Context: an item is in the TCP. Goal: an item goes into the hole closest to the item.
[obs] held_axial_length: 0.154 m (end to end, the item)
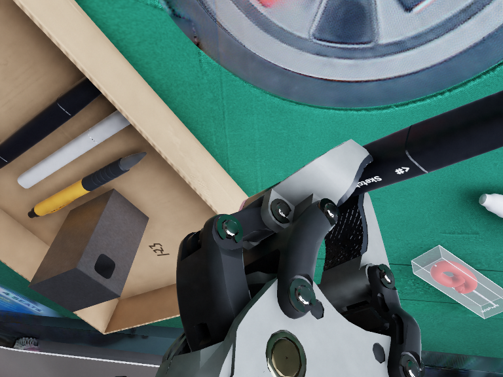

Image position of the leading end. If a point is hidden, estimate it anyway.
[248, 212]
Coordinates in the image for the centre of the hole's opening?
[105, 266]
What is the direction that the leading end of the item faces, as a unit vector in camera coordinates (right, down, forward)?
[-0.52, 0.24, 0.82]
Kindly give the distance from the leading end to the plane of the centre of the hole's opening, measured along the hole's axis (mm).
125
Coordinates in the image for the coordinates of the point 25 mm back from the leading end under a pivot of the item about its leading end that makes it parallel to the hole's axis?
[285, 198]
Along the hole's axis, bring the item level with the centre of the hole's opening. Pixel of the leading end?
[106, 266]
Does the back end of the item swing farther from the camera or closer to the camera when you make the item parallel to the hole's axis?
Farther
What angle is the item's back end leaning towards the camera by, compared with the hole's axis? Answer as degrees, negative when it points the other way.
27
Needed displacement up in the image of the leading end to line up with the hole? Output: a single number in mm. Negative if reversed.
0
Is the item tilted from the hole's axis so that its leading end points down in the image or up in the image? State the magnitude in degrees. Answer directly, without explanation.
0°
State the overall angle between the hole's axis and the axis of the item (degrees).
27
